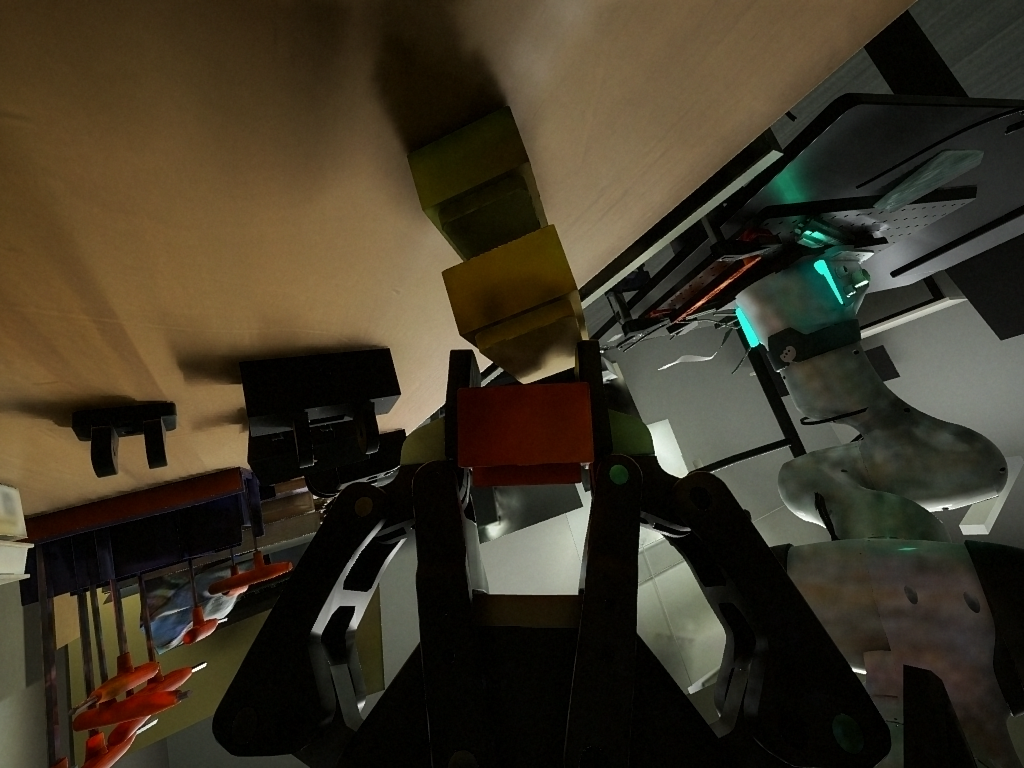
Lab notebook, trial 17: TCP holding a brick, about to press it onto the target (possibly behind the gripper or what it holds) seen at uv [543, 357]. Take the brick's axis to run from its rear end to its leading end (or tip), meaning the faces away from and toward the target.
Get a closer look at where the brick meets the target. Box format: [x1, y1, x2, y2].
[360, 230, 640, 510]
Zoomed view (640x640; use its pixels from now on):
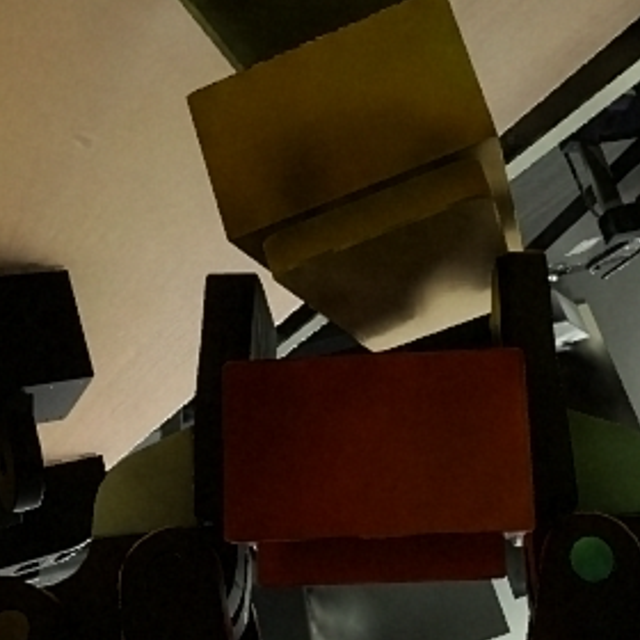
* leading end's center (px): (380, 403)
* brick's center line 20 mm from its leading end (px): (386, 551)
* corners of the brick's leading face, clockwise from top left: (222, 360), (524, 346), (480, 431), (293, 438)
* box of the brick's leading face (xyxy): [222, 346, 524, 438]
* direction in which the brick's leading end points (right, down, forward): [-0.03, -0.97, 0.22]
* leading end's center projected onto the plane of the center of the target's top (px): (352, 315)
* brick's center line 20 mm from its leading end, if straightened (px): (426, 544)
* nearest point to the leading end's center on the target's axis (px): (450, 379)
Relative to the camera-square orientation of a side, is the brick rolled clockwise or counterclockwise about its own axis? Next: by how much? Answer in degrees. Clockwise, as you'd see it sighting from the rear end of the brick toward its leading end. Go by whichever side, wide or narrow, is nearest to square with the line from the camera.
counterclockwise, 1.3°
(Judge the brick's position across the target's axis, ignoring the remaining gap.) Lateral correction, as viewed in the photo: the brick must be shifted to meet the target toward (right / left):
Right
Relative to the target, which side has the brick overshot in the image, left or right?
Left
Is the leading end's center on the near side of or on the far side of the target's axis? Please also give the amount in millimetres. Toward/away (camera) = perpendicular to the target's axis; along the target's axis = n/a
far side, 1.0 mm
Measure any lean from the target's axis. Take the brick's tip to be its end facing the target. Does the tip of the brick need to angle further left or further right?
Further left
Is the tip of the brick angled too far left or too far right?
Too far right
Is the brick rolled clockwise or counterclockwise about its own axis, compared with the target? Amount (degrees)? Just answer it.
clockwise, 10.6°
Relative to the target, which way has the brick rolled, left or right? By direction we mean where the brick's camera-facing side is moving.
right
